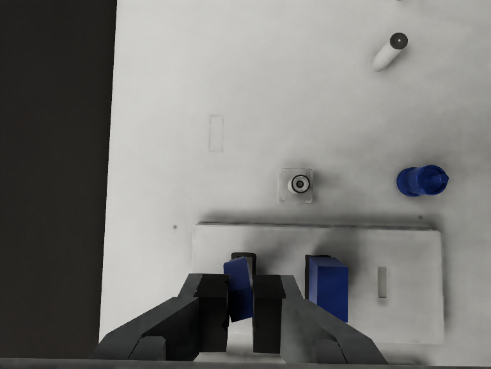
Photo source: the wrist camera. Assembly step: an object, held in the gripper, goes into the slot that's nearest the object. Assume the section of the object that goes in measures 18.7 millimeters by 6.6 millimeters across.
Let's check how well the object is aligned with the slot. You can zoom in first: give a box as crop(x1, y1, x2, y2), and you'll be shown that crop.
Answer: crop(180, 230, 280, 330)
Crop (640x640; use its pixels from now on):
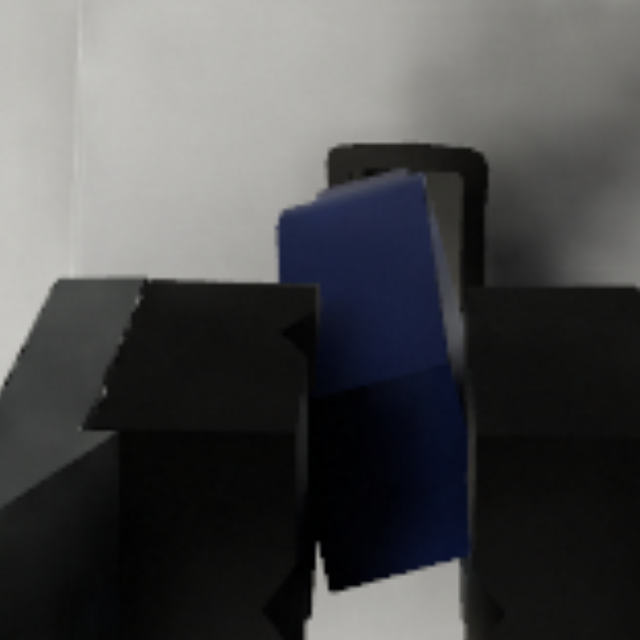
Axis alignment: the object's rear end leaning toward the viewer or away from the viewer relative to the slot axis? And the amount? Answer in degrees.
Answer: 1.2 degrees toward
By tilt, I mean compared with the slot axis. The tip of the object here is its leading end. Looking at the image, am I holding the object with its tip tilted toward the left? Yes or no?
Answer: Yes
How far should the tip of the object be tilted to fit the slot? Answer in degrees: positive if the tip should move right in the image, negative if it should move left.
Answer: +3.4°
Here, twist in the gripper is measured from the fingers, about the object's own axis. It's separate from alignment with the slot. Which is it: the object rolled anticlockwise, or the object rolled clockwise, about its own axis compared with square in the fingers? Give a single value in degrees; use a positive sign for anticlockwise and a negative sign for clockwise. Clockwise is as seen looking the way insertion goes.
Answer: 15.7
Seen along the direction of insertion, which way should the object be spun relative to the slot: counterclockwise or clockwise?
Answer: It should be spun clockwise.
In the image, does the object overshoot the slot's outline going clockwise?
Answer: No.
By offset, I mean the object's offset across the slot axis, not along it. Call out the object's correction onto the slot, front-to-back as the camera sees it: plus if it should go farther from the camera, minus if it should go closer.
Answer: +2.0 mm
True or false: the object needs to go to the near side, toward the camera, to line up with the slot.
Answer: False
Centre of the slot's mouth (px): (403, 309)
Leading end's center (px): (395, 310)
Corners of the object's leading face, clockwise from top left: (316, 191), (407, 166), (475, 430), (384, 455)
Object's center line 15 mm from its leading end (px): (393, 391)
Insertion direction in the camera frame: [0.06, 0.06, 1.00]
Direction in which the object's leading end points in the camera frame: [0.00, 0.07, 1.00]
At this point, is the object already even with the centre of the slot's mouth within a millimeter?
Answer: No
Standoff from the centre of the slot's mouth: 6.7 mm
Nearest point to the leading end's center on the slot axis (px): (396, 340)
